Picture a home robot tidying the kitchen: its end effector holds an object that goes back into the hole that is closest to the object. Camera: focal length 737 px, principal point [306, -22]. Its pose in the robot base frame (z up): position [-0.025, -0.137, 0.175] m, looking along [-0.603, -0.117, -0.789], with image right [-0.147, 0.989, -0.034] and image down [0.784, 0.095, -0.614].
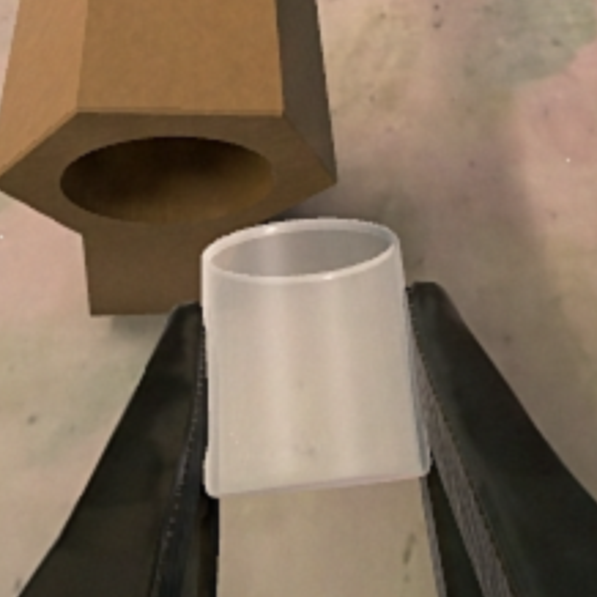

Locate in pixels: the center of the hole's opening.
[170, 184]
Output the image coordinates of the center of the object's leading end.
[300, 250]
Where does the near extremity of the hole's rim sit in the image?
[161, 136]
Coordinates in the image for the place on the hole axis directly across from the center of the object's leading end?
[168, 277]
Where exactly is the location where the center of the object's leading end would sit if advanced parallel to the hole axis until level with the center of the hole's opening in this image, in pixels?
[293, 156]
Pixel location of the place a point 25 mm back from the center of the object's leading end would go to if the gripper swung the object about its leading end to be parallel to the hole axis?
[319, 481]
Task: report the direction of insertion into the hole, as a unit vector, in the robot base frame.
[-0.97, -0.23, 0.00]
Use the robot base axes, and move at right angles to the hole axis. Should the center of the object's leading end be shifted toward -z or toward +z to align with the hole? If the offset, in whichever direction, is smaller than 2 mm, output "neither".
-z
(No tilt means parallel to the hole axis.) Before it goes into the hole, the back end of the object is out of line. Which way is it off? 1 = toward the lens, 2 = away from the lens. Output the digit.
2
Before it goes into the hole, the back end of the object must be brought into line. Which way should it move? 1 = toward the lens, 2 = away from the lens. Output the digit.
1
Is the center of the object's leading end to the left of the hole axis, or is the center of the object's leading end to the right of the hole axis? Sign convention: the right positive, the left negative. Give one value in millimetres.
18
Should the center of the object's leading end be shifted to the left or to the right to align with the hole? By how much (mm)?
left, 18 mm
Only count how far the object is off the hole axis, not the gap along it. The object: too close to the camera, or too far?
Too close
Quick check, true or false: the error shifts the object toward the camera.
True
